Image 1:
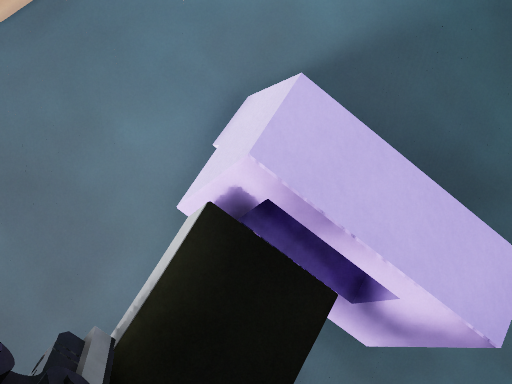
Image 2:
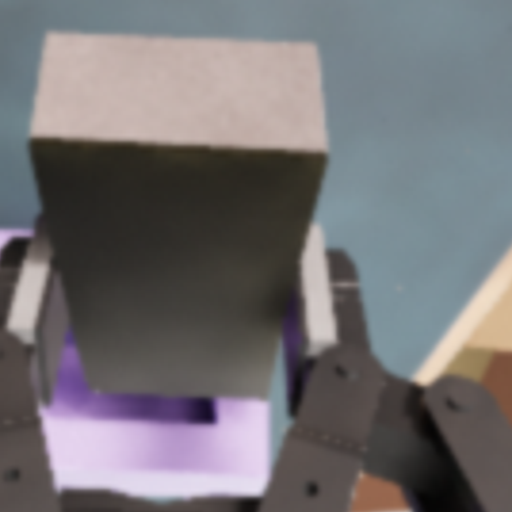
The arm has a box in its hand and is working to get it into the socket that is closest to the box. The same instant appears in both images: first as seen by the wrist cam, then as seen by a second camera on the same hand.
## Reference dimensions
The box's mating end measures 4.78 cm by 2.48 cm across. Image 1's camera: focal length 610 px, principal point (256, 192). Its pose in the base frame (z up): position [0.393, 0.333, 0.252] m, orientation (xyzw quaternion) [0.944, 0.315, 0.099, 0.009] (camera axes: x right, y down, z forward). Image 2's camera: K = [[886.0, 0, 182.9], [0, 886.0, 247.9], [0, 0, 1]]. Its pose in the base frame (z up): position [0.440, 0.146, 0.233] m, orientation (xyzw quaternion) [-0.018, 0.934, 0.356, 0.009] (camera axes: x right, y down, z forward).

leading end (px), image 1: (259, 252)
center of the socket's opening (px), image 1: (313, 256)
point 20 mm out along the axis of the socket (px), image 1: (283, 311)
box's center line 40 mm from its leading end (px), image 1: (188, 370)
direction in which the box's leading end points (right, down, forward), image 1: [0.50, -0.79, 0.36]
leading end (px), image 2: (180, 353)
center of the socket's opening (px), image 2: (128, 373)
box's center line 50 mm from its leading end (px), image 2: (181, 266)
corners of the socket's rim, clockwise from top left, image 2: (43, 324), (219, 331), (217, 424), (32, 417)
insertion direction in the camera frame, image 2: [-0.01, 0.45, 0.89]
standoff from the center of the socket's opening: 8.2 mm
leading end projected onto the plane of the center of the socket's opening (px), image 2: (180, 363)
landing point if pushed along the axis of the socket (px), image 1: (272, 230)
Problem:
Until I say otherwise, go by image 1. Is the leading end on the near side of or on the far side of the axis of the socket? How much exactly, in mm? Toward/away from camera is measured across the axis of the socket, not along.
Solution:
near side, 1.1 mm
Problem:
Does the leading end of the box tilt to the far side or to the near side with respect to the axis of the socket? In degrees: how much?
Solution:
near side, 2.7°
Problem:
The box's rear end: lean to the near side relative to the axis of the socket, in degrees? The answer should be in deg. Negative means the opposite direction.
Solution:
-2.7
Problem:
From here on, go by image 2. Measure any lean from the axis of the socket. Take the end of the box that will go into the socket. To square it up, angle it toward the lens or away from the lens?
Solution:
Away from the lens
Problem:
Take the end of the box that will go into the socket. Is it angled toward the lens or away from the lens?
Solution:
Toward the lens
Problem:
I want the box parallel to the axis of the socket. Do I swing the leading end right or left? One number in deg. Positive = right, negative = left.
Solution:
-0.5
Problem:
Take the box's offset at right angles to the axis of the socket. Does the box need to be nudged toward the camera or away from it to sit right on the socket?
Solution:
Toward it
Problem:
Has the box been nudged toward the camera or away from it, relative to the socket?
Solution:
Away from it
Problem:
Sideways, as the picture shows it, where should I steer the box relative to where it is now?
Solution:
Further left
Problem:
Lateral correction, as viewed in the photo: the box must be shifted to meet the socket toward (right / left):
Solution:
Left
